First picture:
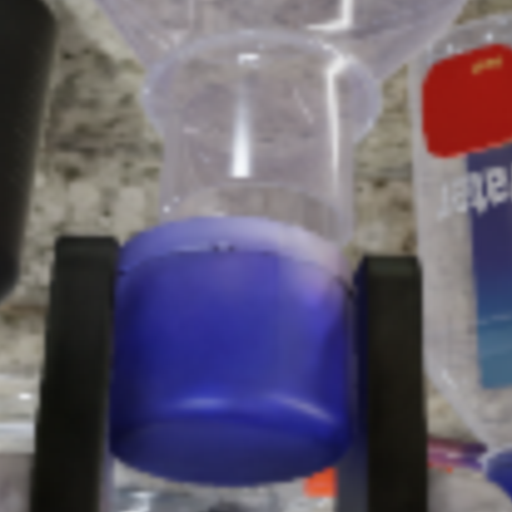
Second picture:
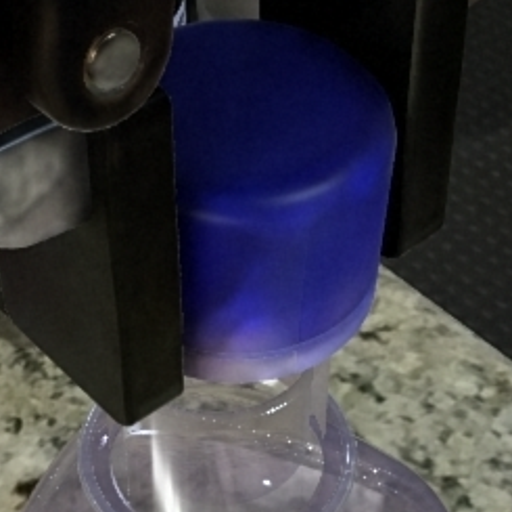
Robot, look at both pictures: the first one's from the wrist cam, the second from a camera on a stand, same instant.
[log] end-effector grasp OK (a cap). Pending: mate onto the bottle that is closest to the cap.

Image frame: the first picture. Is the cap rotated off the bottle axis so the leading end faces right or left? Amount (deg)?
1 deg left
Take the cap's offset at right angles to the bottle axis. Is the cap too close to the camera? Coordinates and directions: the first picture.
No.
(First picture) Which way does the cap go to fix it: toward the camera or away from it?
Toward the camera, 0.6 mm.
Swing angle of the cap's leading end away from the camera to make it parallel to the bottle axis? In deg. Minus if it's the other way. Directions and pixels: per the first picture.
-4
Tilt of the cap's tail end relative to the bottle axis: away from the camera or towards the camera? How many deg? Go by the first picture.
4 deg towards
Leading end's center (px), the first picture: (230, 279)
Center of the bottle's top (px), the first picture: (255, 227)
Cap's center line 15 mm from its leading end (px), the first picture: (227, 389)
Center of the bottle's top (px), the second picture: (214, 335)
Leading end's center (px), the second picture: (229, 270)
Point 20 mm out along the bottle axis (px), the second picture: (212, 194)
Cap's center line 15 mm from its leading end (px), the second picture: (235, 167)
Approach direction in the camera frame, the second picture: [0.07, 0.74, 0.67]
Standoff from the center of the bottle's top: 7.3 mm
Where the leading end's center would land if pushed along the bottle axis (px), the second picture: (229, 318)
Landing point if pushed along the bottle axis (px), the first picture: (232, 228)
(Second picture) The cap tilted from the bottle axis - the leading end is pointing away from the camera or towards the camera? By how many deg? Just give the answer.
4 deg away
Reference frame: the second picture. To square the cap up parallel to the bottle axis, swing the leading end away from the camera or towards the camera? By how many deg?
4 deg towards
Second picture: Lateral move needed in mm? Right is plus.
-1.7 mm
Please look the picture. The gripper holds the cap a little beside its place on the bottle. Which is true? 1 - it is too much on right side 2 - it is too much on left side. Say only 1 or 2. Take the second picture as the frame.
1
